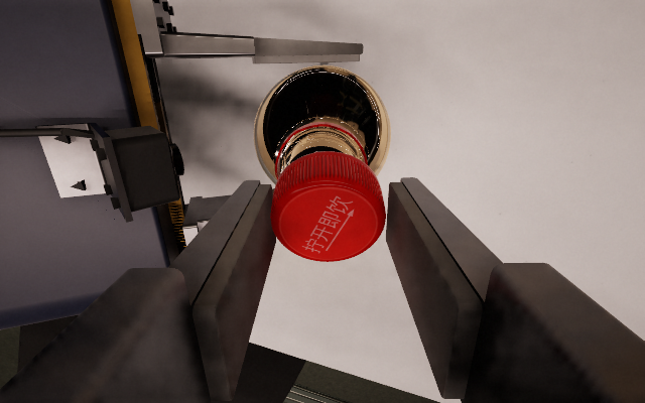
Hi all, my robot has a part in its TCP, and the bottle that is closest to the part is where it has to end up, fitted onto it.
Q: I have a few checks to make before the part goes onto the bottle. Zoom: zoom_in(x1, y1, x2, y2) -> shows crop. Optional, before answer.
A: zoom_in(260, 70, 460, 270)
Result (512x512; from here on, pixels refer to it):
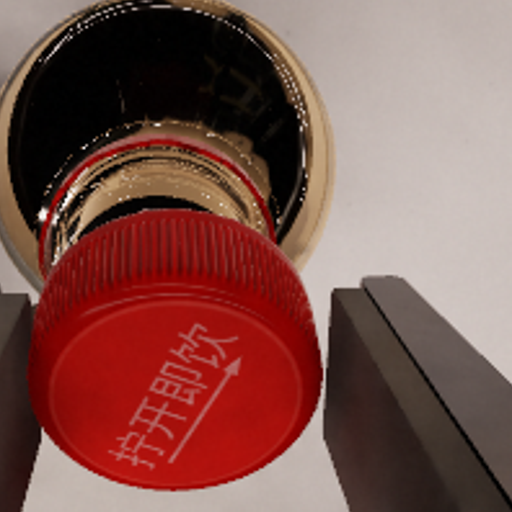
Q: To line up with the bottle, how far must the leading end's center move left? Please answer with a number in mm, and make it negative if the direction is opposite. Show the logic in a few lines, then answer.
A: Leading end at (173, 324), bottle at (157, 290)
Gap along the axis ≈ 4.2 mm
Pushed straight on, it lands at (172, 310)
Its miss has a component of 15.3 px right
Scale that way ≈ 8.76 px/mm
Offset = 15.3 / 8.76 = 1.7 mm
=> 1.7
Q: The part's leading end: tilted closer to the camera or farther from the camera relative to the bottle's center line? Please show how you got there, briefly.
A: If it were straight, the part would be seen about 22° from end-on
It's seen about 38° from end-on
Its rear end leans 38 - 22 = 16° farther from the camera, so its leading end points closer to the camera
=> Closer
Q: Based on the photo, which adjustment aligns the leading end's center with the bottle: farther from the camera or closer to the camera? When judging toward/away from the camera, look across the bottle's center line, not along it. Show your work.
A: Leading end at (173, 324), bottle at (157, 290)
Gap along the axis ≈ 4.2 mm
Pushed straight on, it lands at (172, 310)
Its miss has a component of 20.1 px farther from the camera
Scale that way ≈ 8.17 px/mm
Offset = 20.1 / 8.17 = 2.5 mm
=> Closer
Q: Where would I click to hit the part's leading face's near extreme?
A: (174, 205)
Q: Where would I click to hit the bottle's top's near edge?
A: (156, 180)
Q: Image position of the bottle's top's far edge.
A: (158, 389)
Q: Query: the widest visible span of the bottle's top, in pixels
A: 221
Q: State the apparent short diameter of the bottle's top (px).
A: 205
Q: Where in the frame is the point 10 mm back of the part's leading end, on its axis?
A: (174, 384)
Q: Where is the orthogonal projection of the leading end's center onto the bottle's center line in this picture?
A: (157, 303)
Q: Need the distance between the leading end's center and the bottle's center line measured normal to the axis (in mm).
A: 3.0
